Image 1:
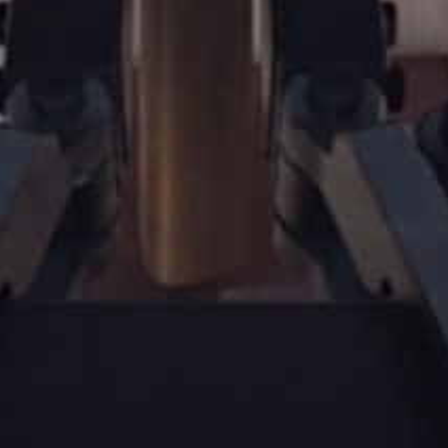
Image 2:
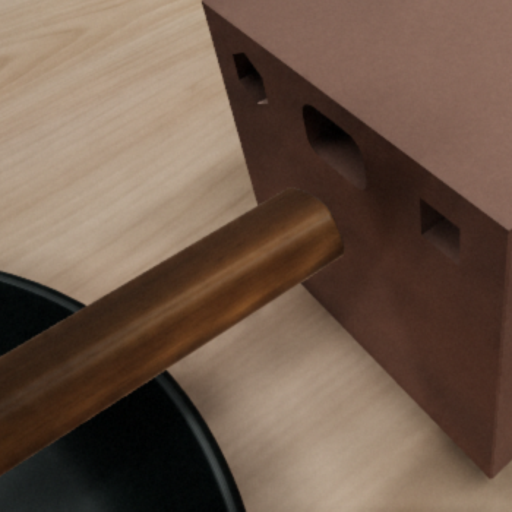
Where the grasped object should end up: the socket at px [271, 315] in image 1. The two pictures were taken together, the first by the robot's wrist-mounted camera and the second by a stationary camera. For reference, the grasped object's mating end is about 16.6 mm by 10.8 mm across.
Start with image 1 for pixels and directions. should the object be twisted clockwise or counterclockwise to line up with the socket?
clockwise
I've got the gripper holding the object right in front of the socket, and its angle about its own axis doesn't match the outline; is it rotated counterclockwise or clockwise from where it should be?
It's rotated 18° counterclockwise from where it should be.
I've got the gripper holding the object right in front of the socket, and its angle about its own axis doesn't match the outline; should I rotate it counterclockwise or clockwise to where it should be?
Rotate it 18° clockwise.
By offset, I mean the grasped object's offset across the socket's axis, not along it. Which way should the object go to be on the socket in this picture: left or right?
right
